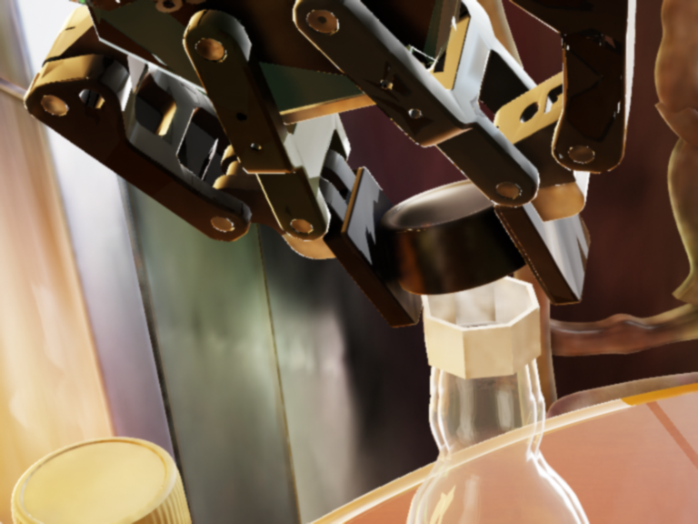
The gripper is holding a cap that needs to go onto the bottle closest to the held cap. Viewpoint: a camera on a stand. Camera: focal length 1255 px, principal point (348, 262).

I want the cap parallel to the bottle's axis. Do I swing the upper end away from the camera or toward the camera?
toward

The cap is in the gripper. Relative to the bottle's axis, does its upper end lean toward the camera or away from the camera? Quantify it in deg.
away, 9 deg

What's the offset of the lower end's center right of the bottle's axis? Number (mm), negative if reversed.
-2.1

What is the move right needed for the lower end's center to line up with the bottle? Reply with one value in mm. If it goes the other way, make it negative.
2.1

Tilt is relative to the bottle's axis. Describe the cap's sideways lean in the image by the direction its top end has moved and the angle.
Left, 12°

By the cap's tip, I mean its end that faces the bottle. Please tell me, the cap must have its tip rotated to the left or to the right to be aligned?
To the left.

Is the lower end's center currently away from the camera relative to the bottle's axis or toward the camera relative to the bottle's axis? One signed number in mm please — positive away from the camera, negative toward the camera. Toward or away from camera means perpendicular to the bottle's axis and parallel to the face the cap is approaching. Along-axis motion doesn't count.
-2.2

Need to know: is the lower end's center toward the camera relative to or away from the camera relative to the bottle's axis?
toward

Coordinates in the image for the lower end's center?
(468, 267)

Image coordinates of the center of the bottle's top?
(479, 300)

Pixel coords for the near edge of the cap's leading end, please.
(467, 292)

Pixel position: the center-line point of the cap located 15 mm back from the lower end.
(451, 209)

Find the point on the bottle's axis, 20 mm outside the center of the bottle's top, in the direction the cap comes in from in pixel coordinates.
(474, 227)

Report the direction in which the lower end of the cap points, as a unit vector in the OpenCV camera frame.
[0.30, 0.91, 0.29]

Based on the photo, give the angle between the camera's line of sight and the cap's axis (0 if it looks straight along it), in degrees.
72 deg

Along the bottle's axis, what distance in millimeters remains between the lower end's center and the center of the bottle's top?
10.6 mm

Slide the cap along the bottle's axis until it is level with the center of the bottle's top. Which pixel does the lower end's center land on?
(470, 305)

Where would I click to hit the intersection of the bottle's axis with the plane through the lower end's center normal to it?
(476, 262)
